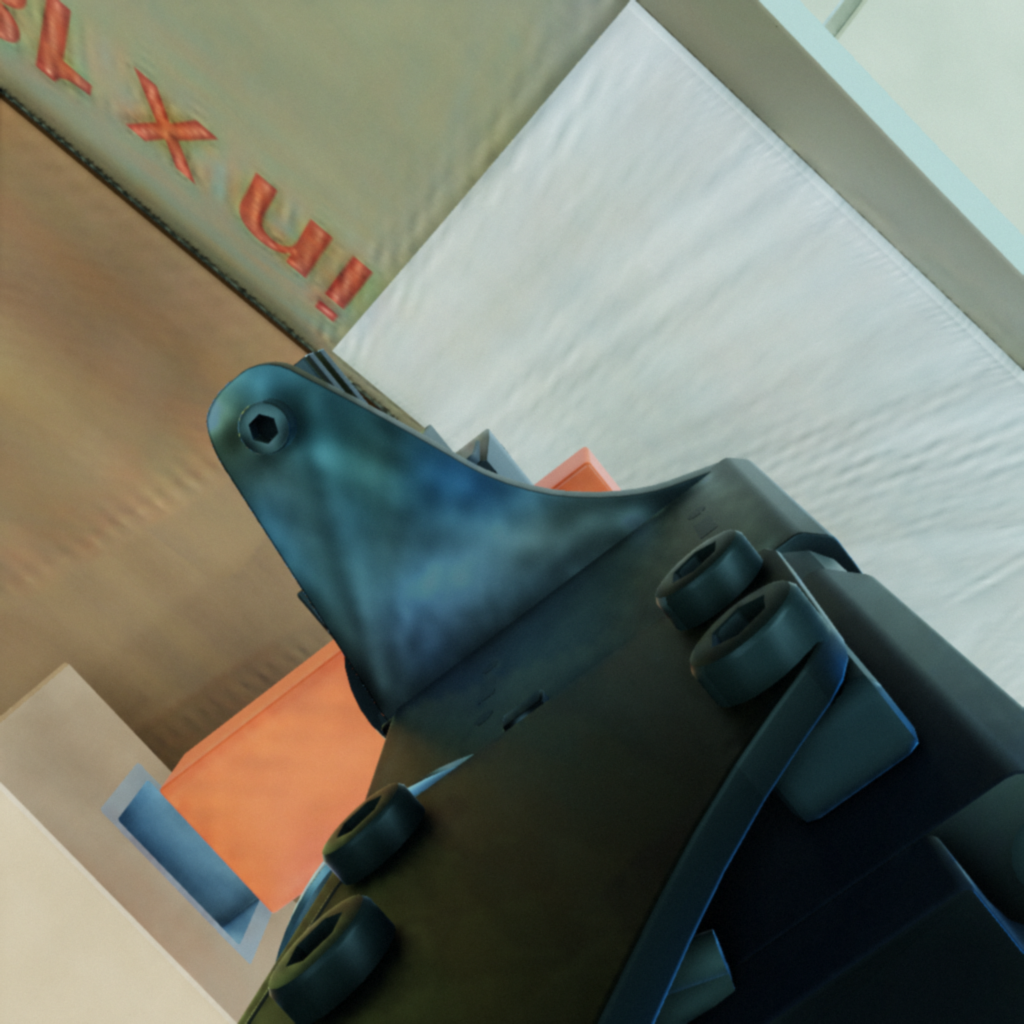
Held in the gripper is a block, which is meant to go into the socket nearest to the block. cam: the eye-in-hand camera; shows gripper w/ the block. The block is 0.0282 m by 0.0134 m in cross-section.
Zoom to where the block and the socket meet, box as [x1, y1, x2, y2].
[0, 624, 400, 1024]
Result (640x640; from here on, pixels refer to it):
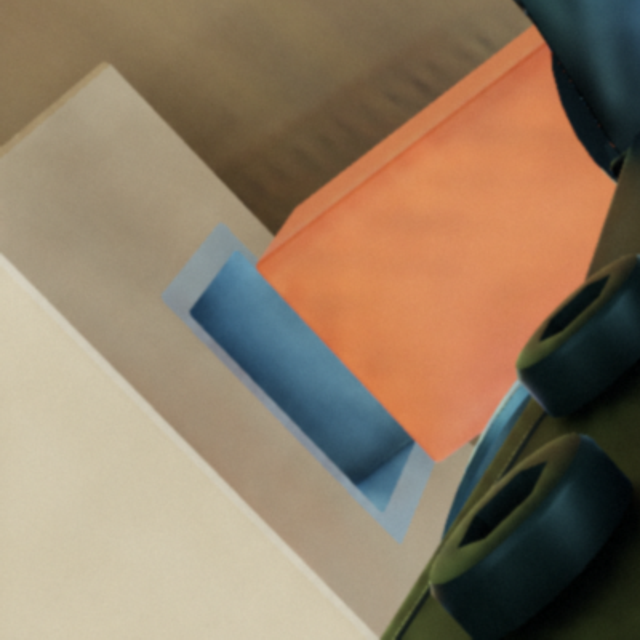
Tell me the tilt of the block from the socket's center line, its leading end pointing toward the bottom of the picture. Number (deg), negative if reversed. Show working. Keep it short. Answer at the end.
Leading end at (362, 335)
20 mm back along its center line: (506, 227)
If it were straight, that would be at (504, 223)
The difference has a component of 5.0 px toward the bottom of the picture
At about 9.73 px/mm, that's 5.0 / 9.73 = 0.5 mm
Its rear end leans asin(0.5 / 20) = 1° that way, so its leading end points toward the top of the picture
Final answer: -1
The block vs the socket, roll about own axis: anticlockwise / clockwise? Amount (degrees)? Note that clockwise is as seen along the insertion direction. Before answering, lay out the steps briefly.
Across its leading end, its midline runs from (272, 237) to (451, 430)
Matched to the socket, that would run from (273, 236) to (450, 431)
So it's rolled about 1° anticlockwise
Final answer: Anticlockwise, 1°
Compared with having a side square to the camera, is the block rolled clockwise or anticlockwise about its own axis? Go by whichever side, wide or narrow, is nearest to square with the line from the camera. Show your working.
Across its leading end, its midline runs from (272, 237) to (451, 430)
Square to the camera, that would run from (285, 225) to (441, 446)
So it's rolled about 14° anticlockwise
Final answer: Anticlockwise
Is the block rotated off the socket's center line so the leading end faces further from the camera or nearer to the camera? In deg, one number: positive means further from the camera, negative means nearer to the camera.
1
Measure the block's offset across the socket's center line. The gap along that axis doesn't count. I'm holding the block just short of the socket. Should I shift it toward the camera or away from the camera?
I should shift it away from the camera.
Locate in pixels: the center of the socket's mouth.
(307, 378)
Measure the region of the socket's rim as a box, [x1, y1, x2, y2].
[187, 248, 417, 514]
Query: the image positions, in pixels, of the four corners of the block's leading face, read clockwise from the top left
(292, 209), (464, 397), (436, 467), (251, 267)
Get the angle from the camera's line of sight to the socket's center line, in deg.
59°
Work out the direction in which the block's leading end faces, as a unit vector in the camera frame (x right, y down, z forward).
[-0.78, 0.60, 0.17]
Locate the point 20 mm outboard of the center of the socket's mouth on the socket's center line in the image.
(444, 270)
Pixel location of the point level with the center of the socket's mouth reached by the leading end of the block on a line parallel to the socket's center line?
(289, 393)
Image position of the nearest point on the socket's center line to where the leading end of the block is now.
(379, 321)
